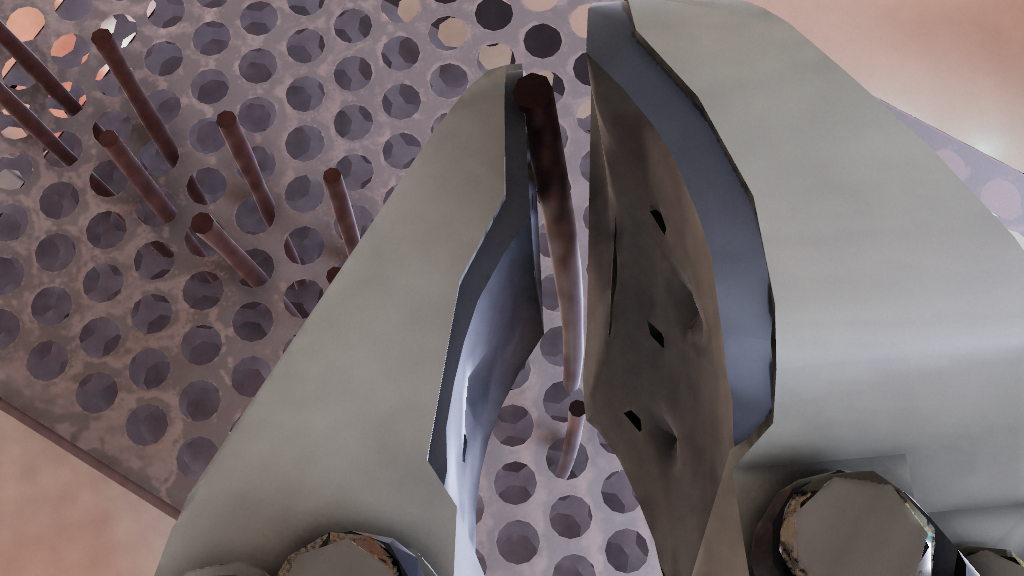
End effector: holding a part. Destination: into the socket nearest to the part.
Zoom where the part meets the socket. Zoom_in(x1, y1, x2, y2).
zoom_in(520, 340, 630, 450)
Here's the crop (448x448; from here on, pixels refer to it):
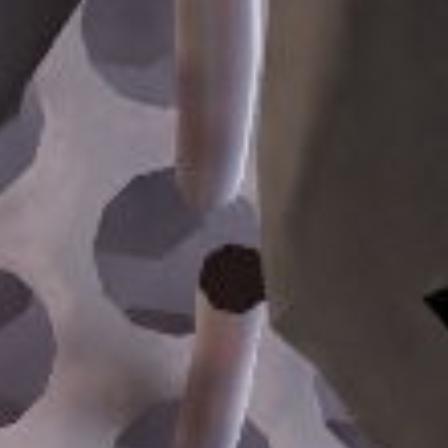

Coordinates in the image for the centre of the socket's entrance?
[178, 250]

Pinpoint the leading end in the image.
[209, 178]

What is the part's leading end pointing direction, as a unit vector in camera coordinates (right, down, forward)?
[0.07, 0.27, 0.96]

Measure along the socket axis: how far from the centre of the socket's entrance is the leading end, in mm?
Can't tell exactly when looking along the axis: about 7 to 30 mm. A side view would help.

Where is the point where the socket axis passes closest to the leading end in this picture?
[195, 171]

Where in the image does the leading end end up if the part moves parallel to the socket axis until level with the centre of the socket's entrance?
[191, 257]

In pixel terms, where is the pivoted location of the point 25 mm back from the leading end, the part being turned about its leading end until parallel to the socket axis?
[239, 51]

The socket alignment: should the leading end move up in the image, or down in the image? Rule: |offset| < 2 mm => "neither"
neither

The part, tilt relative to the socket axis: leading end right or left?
Right

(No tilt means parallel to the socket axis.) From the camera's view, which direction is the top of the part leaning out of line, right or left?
Left

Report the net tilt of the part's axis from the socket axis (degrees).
4.0°
